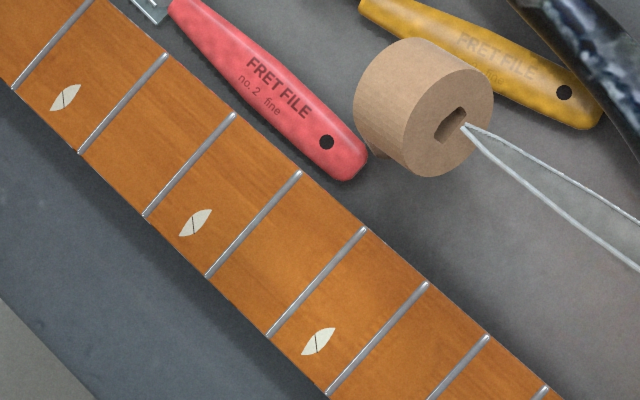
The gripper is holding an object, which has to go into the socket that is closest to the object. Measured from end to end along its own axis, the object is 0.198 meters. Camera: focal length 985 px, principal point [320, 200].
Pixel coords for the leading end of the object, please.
[463, 126]

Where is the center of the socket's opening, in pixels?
[449, 124]

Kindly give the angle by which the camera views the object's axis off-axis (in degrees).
57

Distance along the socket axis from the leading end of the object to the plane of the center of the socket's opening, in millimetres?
8.7 mm

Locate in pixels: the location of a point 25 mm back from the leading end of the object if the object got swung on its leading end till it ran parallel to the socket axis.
[528, 168]

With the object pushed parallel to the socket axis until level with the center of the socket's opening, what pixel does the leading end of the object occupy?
[442, 112]

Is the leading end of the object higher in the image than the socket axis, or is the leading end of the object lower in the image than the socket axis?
higher

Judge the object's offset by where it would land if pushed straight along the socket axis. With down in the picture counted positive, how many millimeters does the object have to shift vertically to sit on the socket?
1.7 mm

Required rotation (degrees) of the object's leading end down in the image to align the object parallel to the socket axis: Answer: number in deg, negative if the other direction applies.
1

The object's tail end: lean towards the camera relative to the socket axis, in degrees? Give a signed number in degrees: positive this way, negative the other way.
-5

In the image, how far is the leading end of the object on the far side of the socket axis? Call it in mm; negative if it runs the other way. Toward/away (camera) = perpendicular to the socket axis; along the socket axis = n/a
-5.5

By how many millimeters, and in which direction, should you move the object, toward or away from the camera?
5.5 mm away from the camera
